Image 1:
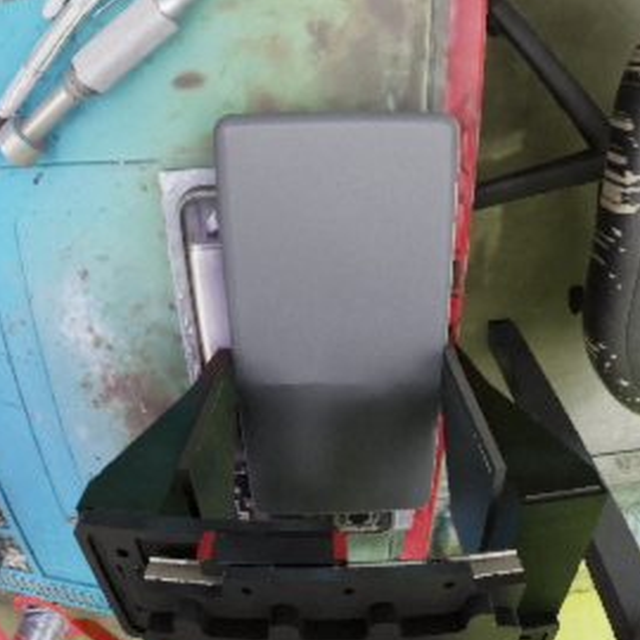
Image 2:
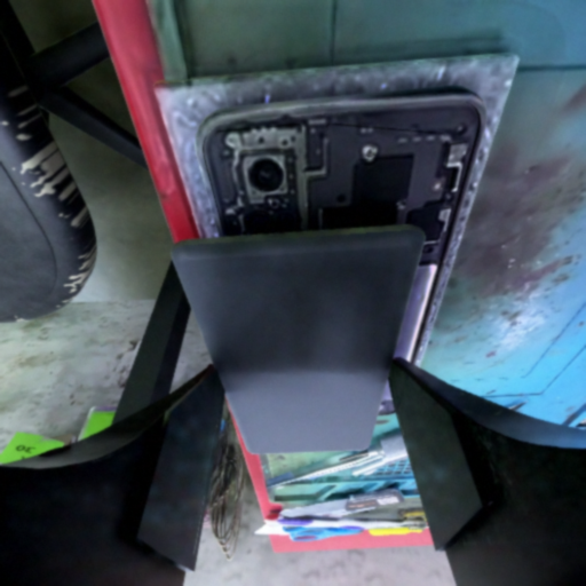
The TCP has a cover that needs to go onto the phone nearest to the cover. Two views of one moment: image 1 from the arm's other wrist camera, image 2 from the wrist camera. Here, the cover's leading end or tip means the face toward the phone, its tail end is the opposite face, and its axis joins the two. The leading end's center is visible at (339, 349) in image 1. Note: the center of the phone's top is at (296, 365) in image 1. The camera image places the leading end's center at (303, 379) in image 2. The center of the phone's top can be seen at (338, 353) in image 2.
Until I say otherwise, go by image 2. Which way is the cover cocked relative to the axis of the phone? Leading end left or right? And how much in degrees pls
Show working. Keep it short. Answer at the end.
Leading end at (303, 379)
10 mm back along its center line: (304, 401)
If it were straight, that would be at (305, 401)
The difference has a component of 0.5 px left
At about 2.42 px/mm, that's 0.5 / 2.42 = 0.2 mm
Its tail end leans asin(0.2 / 10) = 1° that way, so its leading end points right
Answer: 1° right
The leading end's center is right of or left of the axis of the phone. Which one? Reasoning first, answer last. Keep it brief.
Leading end at (303, 379), phone at (338, 353)
Gap along the axis ≈ 5.8 mm
Pushed straight on, it lands at (303, 368)
Its miss has a component of 36.5 px left
Scale that way ≈ 2.3 px/mm
Offset = 36.5 / 2.3 = 15.9 mm
Answer: Left
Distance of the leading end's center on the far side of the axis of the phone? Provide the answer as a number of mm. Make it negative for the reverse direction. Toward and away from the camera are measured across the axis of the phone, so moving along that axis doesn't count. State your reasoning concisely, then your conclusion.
Image 2: leading end at (303, 379), phone at (338, 353)
Image 1: leading end at (339, 349), phone at (296, 365)
Let g be the gap along the axis, d the offset away from image 2's camera, and s the offset to the right in image 2
s ≈ -15.9 mm
In image 2 it looks 9.2 mm out along the axis: 0.81 g + 0.58 d + 0.04 s = 9.2
In image 1 it looks -7.1 mm out along the axis: 0.54 g - 0.82 d + 0.18 s = -7.1
Solving: g = 5.7 mm, d = 8.9 mm
Answer: 8.9
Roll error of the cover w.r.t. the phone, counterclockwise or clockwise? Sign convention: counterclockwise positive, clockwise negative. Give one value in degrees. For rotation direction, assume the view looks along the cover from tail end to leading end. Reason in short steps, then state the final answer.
Across its leading end, its midline runs from (221, 383) to (387, 376)
Matched to the phone, that would run from (221, 384) to (388, 375)
So it's rolled about 1° clockwise
Answer: -1
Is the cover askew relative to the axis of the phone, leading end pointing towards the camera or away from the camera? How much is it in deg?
1° towards
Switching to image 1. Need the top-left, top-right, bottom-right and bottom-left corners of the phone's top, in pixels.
(186, 247), (391, 241), (388, 458), (223, 460)
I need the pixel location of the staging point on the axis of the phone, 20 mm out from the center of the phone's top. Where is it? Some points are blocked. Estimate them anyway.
(292, 399)
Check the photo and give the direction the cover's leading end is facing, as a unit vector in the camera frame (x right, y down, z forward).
[-0.05, -0.35, 0.94]
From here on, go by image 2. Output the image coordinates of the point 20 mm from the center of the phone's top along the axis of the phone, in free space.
(345, 395)
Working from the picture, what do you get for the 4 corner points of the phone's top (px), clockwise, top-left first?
(242, 279), (440, 264), (400, 401), (272, 409)
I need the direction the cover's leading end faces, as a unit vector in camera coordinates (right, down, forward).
[-0.02, -0.71, 0.71]
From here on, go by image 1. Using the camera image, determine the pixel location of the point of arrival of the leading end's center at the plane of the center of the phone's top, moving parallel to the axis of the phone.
(339, 341)
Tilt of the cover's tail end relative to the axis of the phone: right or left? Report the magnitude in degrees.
1° right
